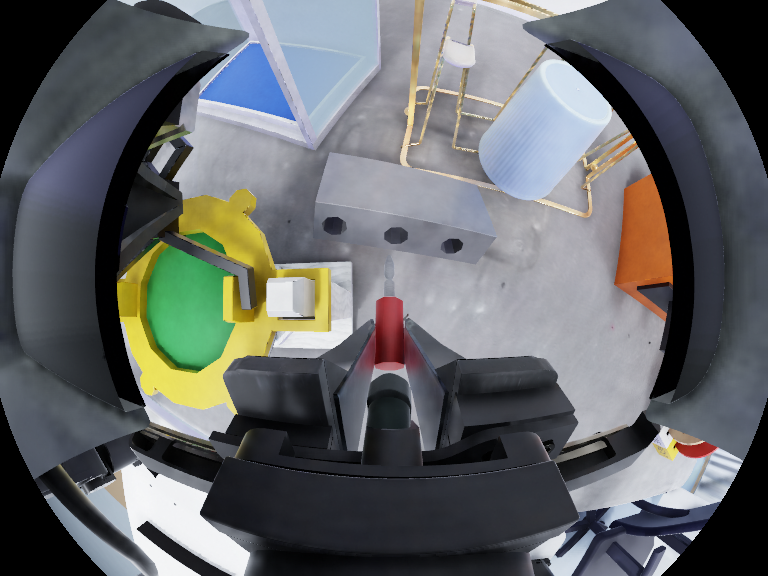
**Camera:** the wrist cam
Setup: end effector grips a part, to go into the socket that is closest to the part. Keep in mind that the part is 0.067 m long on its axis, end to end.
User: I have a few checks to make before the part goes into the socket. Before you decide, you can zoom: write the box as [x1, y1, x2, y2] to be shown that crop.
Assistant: [300, 200, 460, 360]
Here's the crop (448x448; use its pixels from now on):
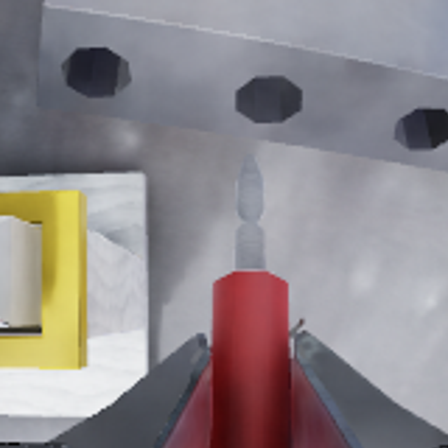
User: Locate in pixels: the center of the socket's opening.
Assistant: (269, 100)
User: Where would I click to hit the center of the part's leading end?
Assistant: (249, 157)
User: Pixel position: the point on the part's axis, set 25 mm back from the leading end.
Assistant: (250, 256)
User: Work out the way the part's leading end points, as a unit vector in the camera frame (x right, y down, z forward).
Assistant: [0.01, -0.84, 0.55]
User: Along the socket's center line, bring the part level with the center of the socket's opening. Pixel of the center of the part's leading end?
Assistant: (248, 96)
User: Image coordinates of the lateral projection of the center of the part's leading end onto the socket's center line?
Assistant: (272, 161)
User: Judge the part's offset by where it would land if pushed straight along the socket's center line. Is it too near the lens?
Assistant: Yes
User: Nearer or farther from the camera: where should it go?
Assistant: farther
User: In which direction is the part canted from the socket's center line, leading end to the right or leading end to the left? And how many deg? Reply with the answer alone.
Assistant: 1° right
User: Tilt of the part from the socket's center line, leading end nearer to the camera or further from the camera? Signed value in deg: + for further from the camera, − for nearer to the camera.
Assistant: -1
